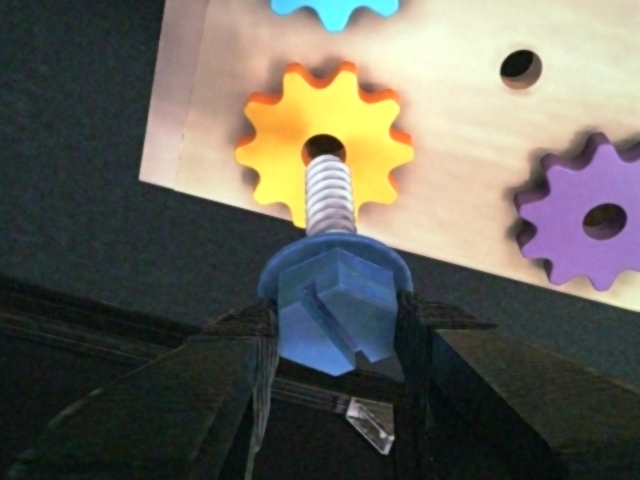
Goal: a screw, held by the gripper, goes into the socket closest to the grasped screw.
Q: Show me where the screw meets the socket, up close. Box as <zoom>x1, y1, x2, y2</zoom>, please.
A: <zoom>240, 70, 470, 300</zoom>
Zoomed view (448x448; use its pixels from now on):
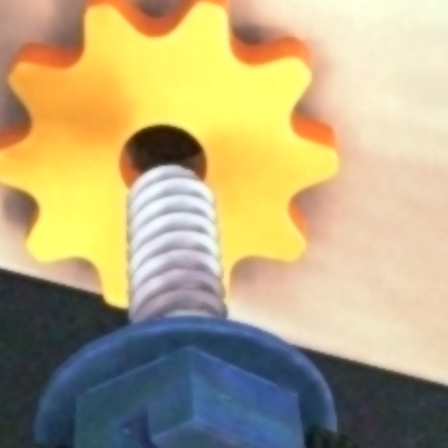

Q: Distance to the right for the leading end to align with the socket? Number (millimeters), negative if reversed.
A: -0.9

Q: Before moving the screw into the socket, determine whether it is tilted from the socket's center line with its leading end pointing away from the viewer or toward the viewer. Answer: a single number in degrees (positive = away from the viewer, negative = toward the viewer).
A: -8.1

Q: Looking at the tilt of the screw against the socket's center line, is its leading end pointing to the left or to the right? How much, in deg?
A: left, 4.8°

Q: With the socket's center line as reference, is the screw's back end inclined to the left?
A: no

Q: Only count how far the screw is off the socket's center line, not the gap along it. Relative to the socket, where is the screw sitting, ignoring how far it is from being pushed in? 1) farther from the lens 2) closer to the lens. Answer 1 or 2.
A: 2
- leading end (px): [166, 196]
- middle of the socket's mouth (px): [162, 166]
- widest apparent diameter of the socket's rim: 87 px
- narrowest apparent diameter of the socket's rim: 80 px
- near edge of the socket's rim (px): [166, 125]
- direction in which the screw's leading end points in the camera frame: [-0.03, -0.65, 0.76]
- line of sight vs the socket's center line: 24.8°
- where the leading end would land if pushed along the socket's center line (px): [171, 140]
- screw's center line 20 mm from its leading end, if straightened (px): [159, 266]
